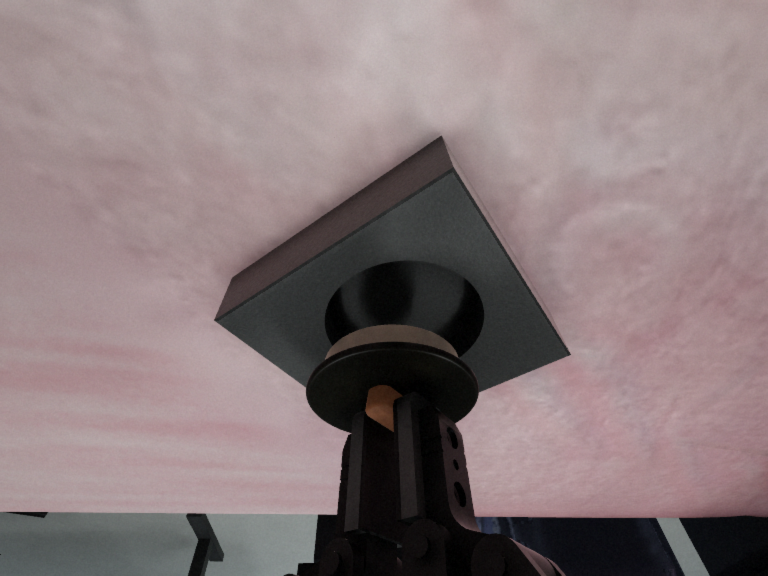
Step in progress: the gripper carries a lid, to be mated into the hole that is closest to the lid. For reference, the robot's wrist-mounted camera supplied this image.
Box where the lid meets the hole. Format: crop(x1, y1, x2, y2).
crop(200, 220, 510, 530)
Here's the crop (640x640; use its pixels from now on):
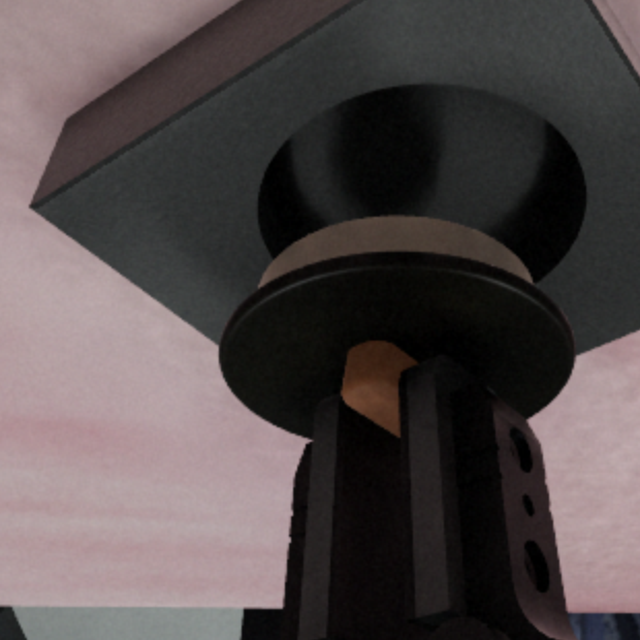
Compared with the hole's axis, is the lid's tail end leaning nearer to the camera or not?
no
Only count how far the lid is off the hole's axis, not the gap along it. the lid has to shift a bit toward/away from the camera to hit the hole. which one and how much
toward, 6.5 mm
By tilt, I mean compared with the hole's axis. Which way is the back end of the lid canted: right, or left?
It's canted left.
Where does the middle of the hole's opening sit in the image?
(421, 217)
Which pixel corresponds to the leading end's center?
(395, 303)
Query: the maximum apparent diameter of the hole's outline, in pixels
329 px
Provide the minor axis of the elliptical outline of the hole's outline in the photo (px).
236 px
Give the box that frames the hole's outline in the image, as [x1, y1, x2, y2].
[258, 84, 586, 321]
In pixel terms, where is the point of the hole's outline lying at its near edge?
(415, 84)
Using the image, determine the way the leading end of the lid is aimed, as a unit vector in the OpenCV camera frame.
[0.00, -0.70, 0.71]
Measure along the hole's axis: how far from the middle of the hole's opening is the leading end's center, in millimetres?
14.6 mm
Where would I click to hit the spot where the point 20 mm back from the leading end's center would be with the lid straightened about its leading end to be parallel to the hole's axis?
(400, 401)
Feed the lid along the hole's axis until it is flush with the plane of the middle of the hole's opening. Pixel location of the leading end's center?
(392, 243)
